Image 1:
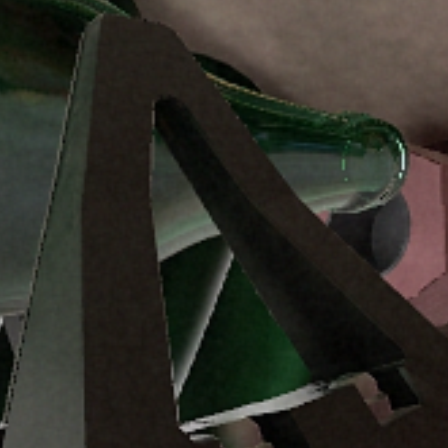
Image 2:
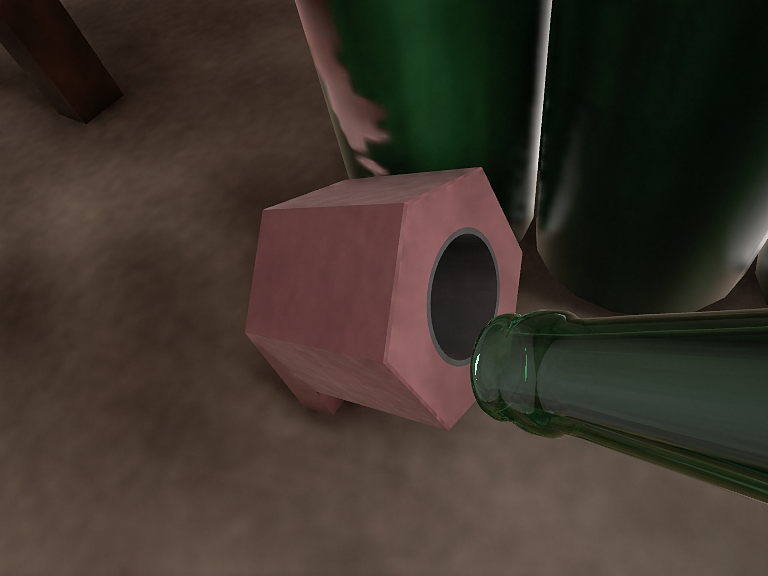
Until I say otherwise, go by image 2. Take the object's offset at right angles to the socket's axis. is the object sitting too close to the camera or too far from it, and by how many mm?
too far from the camera, 14.0 mm
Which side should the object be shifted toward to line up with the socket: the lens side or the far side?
the lens side
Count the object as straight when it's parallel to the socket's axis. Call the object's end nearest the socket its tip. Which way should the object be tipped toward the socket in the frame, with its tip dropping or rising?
rising
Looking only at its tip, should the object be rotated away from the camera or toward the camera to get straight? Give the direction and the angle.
Toward the camera, 8°
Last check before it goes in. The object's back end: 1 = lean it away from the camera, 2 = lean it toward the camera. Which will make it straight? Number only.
1
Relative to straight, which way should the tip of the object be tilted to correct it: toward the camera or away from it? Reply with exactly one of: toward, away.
toward
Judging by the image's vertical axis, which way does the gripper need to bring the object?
Up
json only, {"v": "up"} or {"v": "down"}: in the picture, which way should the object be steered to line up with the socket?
{"v": "up"}
